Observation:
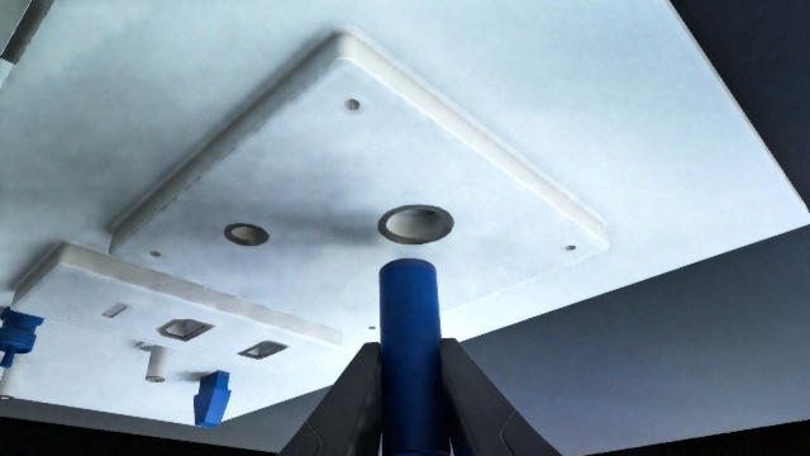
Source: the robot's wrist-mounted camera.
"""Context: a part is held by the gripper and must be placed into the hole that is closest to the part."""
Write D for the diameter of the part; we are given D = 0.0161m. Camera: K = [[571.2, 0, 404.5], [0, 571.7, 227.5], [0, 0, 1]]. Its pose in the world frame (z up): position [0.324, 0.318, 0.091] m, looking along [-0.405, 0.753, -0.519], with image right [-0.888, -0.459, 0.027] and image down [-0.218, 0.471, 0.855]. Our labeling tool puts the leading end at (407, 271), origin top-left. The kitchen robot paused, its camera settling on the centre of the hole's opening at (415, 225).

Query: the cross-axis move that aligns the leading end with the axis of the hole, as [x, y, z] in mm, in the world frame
[-1.0, -4.1, 0.0]
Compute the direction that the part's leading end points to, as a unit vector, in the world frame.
[0.01, 0.02, -1.00]
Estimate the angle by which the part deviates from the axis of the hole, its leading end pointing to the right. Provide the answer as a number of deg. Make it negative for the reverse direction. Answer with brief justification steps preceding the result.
Leading end at (407, 271)
30 mm back along its center line: (412, 377)
If it were straight, that would be at (411, 377)
The difference has a component of 1.9 px to the right
At about 3.98 px/mm, that's 1.9 / 3.98 = 0.5 mm
Its tail end leans asin(0.5 / 30) = 1° that way, so its leading end points to the left
Answer: -1
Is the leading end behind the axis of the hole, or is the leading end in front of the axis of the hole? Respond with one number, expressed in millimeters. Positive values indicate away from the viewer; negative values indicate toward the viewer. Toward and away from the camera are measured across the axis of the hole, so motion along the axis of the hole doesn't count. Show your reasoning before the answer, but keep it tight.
Leading end at (407, 271), hole at (415, 225)
Gap along the axis ≈ 13.0 mm
Pushed straight in, it lands at (406, 231)
Its miss has a component of 5.5 px away from the viewer
Scale that way ≈ 1.8 px/mm
Offset = 5.5 / 1.8 = 3.1 mm
Answer: +3.1
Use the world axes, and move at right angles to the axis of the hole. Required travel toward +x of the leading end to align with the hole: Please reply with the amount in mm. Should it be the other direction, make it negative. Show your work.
Move to the right ≈ 2.8 mm, along [-0.87, -0.48, 0.00]
Move away from the viewer ≈ -3.1 mm, along [-0.48, 0.87, 0.00]
x: 2.8 × -0.87 + -3.1 × -0.48 = -0.9 mm
Answer: -0.9
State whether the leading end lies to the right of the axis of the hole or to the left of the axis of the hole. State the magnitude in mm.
Left, 2.8 mm
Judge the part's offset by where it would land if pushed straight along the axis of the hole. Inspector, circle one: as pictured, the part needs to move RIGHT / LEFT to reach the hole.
Right
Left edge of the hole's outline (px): (385, 226)
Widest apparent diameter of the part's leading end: 57 px
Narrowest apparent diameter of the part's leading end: 27 px
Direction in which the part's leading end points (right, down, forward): [-0.04, -0.84, 0.53]
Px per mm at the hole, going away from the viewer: 1.8
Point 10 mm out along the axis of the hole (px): (417, 256)
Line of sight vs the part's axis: 62°
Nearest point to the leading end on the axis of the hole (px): (417, 265)
